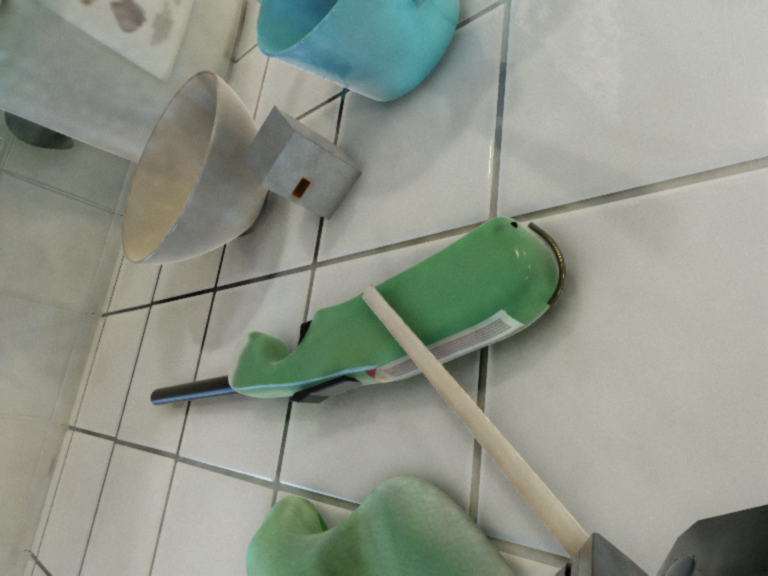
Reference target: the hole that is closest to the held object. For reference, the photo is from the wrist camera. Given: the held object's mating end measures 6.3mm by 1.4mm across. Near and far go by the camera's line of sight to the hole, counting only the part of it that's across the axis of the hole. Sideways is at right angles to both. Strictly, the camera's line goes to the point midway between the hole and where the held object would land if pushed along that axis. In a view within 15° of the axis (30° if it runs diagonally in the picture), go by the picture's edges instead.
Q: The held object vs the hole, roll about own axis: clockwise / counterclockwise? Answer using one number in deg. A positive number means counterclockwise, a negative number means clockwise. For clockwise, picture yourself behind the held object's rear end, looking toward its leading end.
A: 1

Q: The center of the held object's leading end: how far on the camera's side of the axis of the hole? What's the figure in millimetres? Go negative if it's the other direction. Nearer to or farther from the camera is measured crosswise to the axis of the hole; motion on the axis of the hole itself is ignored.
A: -0.1

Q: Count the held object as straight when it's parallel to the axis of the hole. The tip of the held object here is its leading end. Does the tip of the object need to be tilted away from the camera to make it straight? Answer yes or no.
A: no

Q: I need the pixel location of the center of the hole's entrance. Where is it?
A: [301, 188]

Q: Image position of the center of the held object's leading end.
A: [366, 290]

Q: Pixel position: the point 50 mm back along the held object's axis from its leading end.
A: [431, 369]

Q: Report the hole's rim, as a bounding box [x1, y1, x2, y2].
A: [291, 177, 310, 198]

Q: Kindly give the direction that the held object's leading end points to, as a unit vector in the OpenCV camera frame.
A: [-0.43, -0.48, 0.76]

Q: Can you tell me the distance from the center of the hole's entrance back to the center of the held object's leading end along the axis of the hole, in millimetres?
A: 87.0 mm

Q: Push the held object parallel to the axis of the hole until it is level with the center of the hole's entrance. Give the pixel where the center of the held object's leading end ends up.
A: [298, 190]

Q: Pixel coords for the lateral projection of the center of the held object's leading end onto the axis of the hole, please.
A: [370, 288]
